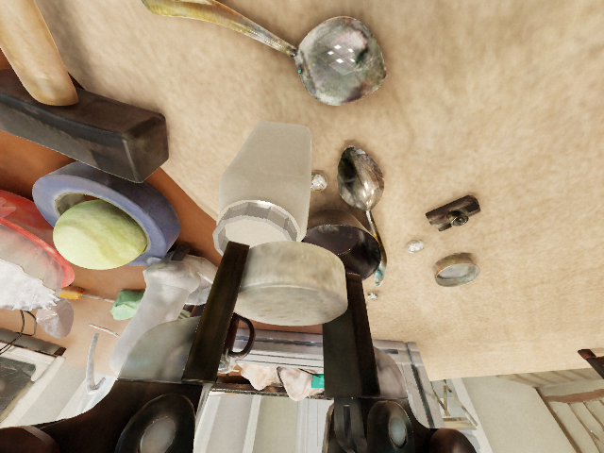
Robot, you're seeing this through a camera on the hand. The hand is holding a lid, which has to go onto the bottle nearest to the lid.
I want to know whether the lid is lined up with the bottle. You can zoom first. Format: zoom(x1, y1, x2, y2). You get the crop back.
zoom(170, 160, 450, 440)
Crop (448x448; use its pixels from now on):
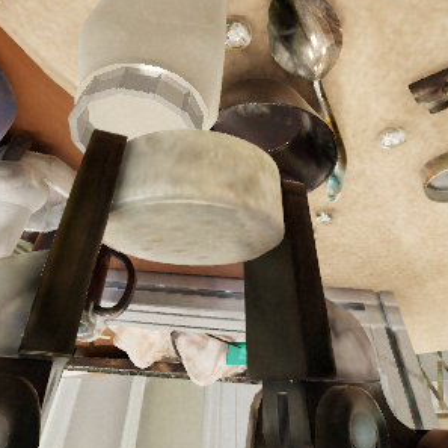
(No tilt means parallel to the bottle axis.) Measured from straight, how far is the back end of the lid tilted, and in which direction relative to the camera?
8.8°, away from the camera
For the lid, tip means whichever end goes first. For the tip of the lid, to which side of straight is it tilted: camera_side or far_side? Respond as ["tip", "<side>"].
["tip", "camera_side"]
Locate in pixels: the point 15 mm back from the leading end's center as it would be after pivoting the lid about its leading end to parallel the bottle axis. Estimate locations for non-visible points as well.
[186, 232]
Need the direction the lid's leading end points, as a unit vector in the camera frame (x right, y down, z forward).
[0.04, -0.77, 0.63]
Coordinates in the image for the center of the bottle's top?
[135, 140]
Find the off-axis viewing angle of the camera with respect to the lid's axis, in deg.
62.4 deg
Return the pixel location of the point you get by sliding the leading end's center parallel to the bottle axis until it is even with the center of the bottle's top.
[197, 145]
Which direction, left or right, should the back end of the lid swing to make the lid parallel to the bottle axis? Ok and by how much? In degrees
left, 3.0 deg
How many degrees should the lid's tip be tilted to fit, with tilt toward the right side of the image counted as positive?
3.0°
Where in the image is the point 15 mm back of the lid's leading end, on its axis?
[188, 237]
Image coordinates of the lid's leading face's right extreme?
[273, 186]
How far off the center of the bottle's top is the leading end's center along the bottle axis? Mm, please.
9.6 mm
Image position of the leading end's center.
[193, 174]
